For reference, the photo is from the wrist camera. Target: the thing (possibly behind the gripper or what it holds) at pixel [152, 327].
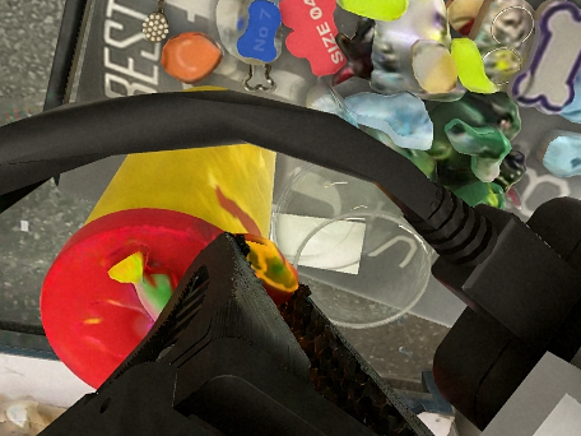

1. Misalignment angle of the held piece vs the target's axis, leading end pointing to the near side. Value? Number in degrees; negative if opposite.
0
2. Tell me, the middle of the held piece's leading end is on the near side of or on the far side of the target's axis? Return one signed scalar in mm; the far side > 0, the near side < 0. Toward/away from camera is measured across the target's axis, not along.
-38.9
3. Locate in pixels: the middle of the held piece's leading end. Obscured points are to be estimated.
(251, 267)
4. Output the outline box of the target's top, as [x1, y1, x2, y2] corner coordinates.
[39, 230, 268, 410]
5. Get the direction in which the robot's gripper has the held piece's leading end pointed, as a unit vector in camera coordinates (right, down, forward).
[0.09, -0.40, 0.91]
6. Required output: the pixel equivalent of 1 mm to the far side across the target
2.0
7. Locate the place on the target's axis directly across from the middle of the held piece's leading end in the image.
(150, 335)
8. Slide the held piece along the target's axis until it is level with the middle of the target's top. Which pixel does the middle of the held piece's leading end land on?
(252, 260)
